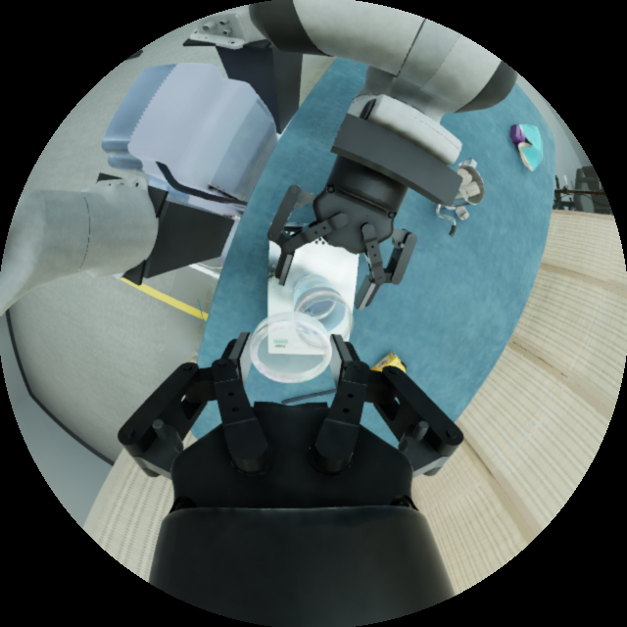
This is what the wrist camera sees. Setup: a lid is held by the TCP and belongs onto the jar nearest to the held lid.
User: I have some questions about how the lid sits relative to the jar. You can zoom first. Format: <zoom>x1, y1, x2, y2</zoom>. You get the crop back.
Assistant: <zoom>180, 240, 370, 430</zoom>
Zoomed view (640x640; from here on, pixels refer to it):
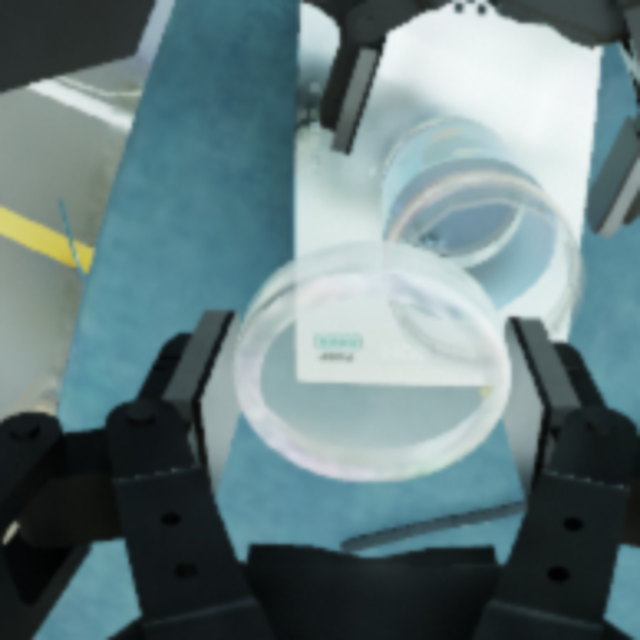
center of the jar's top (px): (489, 291)
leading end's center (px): (371, 356)
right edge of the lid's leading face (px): (503, 337)
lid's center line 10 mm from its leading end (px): (371, 387)
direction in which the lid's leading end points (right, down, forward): [-0.07, -0.49, 0.87]
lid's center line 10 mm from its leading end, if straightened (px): (371, 380)
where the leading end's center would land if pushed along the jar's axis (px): (373, 288)
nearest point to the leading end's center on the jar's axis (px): (514, 358)
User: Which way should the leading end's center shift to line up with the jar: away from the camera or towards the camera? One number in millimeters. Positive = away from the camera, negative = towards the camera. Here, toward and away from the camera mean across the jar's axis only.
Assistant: 6.4
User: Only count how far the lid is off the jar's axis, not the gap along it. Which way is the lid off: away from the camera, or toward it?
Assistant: toward
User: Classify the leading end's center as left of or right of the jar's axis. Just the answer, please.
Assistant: left
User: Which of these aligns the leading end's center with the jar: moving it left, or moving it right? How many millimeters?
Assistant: 29.5 mm right
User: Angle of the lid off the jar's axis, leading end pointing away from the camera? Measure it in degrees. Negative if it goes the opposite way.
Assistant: -10
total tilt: 10 degrees
